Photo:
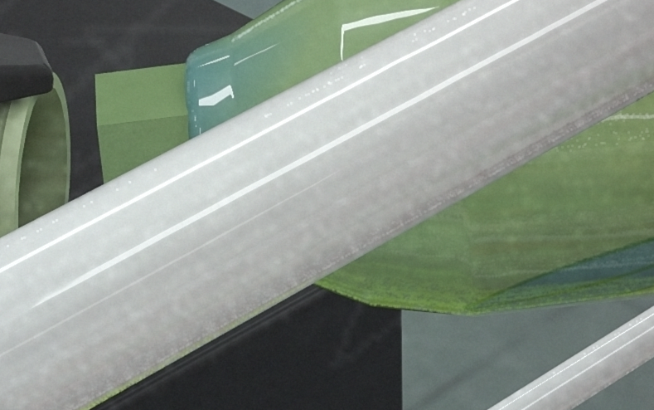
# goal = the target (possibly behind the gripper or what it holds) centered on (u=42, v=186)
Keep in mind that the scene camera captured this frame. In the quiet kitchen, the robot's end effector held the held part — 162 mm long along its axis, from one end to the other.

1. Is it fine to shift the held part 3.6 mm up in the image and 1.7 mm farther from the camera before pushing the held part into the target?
No. That move goes the wrong way. Tilt the held part's rear end 11° down in the image and 7° closer to the camera, pivoting on its leading end. Shift the held part 3.6 mm down in the image and 1.7 mm farther from the camera. Then push it straight in.
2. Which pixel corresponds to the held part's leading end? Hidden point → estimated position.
x=108, y=165
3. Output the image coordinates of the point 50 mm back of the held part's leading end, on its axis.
x=468, y=124
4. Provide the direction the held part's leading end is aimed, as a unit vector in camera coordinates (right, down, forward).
[-0.99, 0.11, 0.05]
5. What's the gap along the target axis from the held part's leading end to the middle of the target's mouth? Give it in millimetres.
9.6 mm
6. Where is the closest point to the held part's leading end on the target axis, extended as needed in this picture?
x=109, y=192
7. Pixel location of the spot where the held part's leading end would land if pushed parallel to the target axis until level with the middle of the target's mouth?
x=41, y=160
